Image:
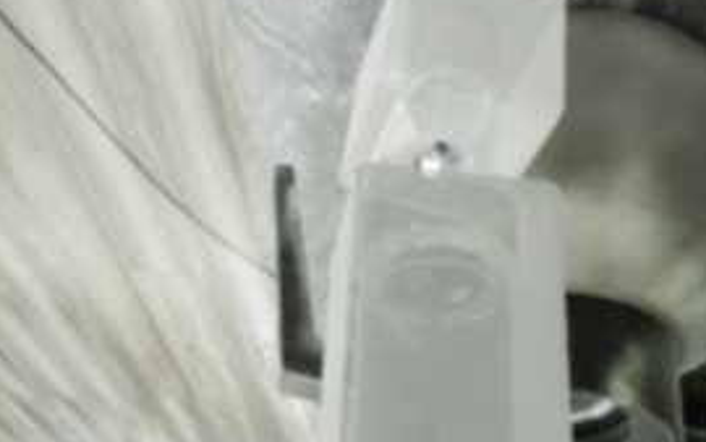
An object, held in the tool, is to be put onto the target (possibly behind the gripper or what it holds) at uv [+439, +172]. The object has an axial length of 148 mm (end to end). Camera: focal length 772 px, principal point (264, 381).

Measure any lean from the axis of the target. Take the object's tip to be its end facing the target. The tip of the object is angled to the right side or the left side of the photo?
It is angled to the left side.
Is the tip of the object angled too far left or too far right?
Too far left
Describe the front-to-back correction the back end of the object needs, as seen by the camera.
Leaning toward the camera
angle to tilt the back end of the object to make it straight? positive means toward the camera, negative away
+7°
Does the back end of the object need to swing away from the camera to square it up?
No
